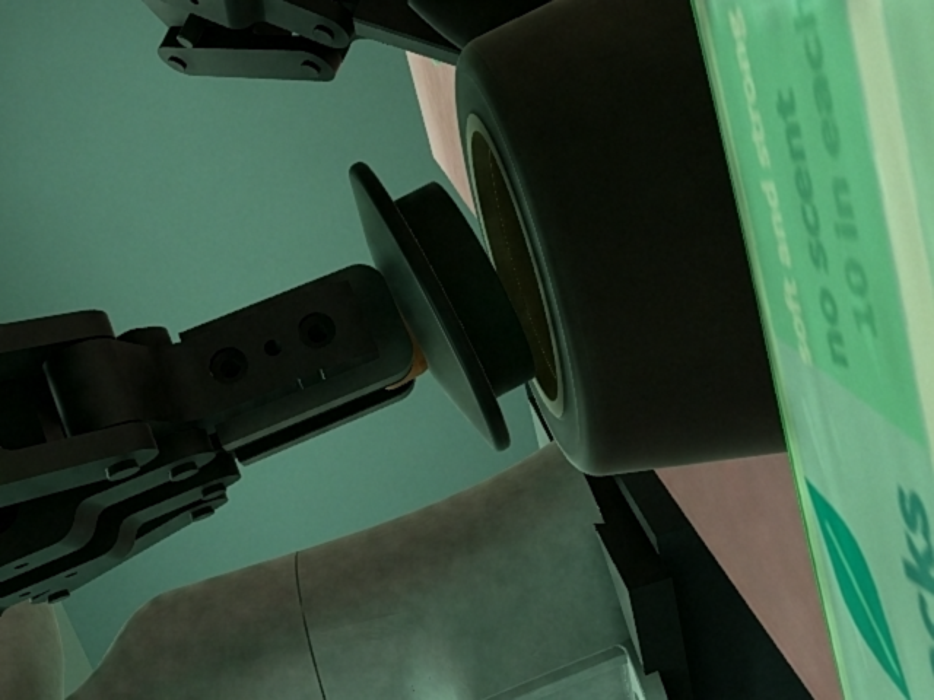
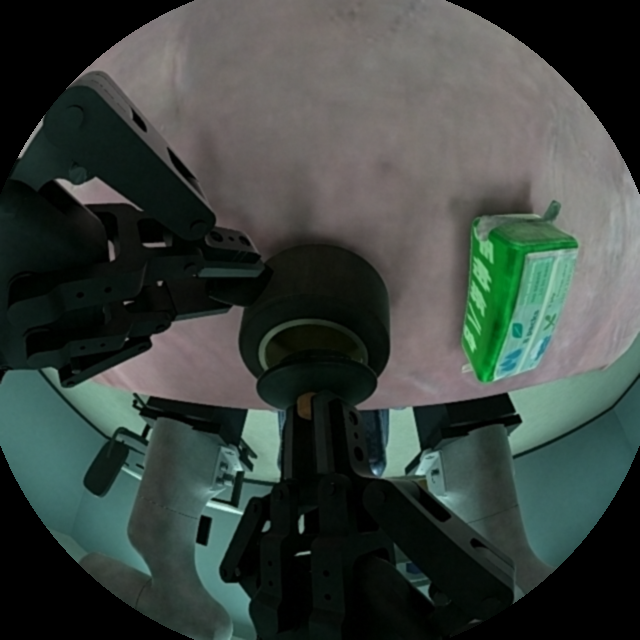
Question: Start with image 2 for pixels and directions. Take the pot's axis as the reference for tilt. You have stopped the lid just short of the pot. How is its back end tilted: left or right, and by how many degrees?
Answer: Right, 7°
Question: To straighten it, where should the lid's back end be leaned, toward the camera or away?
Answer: It should be leaned toward the camera.
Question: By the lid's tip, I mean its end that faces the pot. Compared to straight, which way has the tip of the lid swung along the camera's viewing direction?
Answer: Toward the camera
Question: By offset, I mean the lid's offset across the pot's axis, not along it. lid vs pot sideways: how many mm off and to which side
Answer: 2 mm, right
